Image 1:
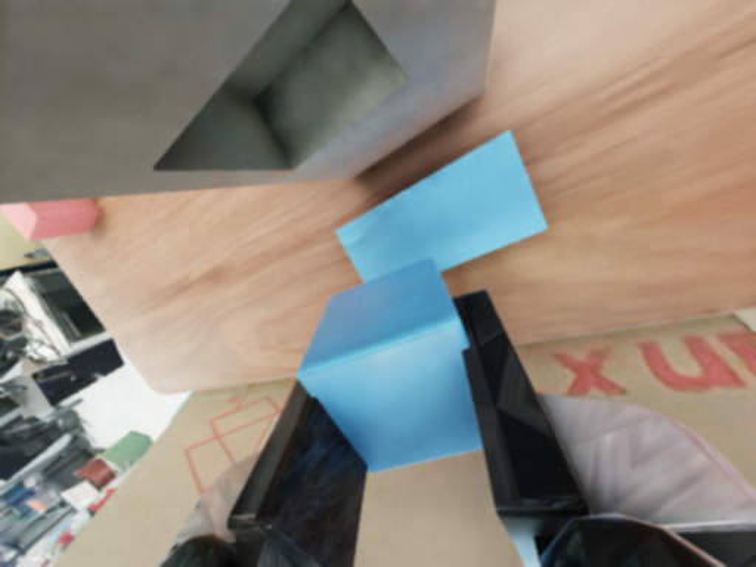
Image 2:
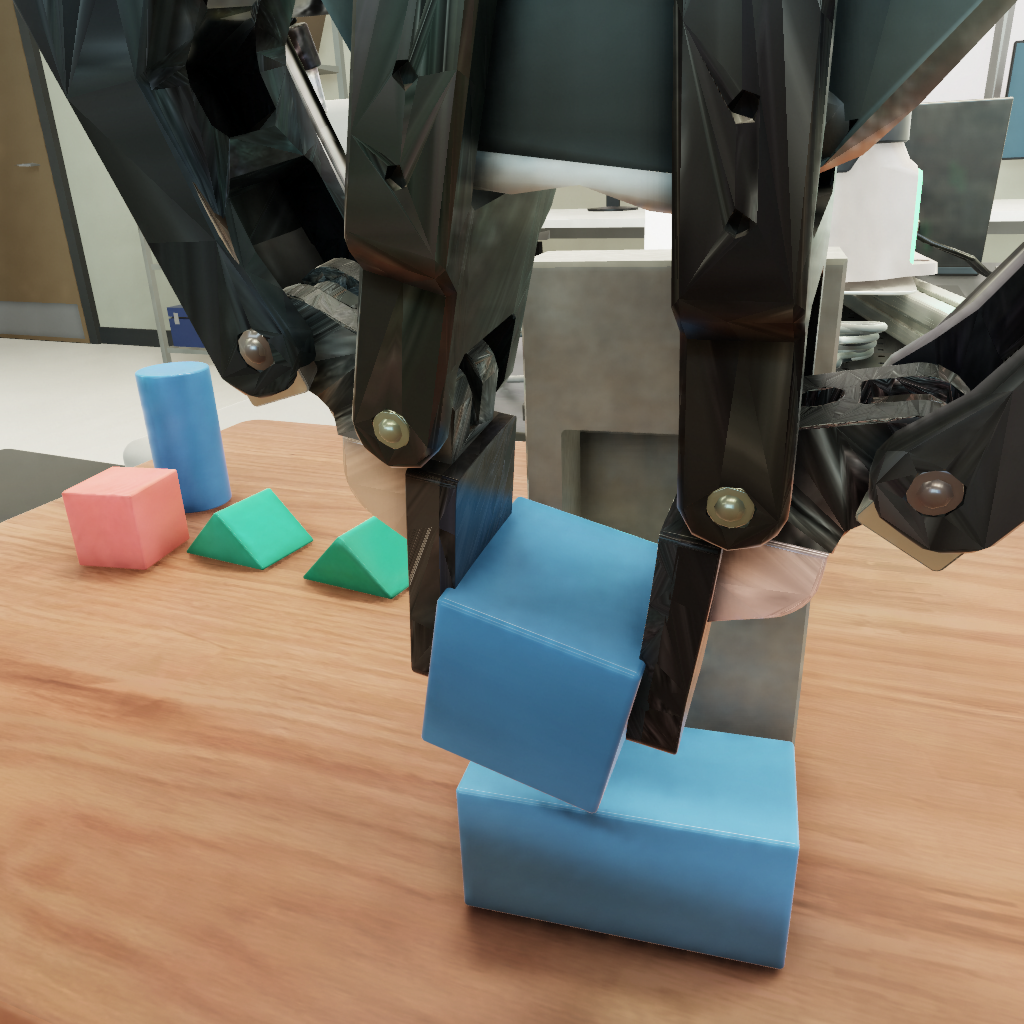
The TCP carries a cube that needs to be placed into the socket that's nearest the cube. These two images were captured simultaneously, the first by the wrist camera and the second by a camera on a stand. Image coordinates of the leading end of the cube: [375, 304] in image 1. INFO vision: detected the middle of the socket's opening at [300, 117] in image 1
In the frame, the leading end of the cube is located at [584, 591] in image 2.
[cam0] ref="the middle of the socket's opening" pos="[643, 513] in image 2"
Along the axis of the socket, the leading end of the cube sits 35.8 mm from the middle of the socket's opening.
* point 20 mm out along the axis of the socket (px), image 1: [356, 224]
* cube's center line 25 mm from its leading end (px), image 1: [418, 387]

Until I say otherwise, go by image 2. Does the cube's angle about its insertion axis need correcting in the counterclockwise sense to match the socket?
Yes.

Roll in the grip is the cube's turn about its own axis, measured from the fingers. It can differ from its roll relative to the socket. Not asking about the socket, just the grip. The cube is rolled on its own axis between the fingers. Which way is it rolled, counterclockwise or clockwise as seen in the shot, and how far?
Clockwise, 6°

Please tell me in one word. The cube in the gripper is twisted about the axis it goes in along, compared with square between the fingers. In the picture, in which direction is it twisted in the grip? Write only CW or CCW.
CW
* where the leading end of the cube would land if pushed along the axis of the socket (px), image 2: [620, 512]
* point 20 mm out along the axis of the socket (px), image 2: [627, 554]

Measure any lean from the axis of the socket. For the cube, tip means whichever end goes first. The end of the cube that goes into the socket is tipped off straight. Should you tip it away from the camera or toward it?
away

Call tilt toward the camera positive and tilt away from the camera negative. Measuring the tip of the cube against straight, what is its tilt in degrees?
+10°
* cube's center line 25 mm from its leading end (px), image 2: [531, 689]
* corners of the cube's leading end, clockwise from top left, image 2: [517, 492], [690, 552], [646, 683], [494, 624]

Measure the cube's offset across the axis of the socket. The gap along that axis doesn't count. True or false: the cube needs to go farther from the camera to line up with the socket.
False
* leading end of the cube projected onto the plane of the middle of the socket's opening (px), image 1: [282, 134]
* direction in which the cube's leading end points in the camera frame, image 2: [0.38, -0.49, 0.79]
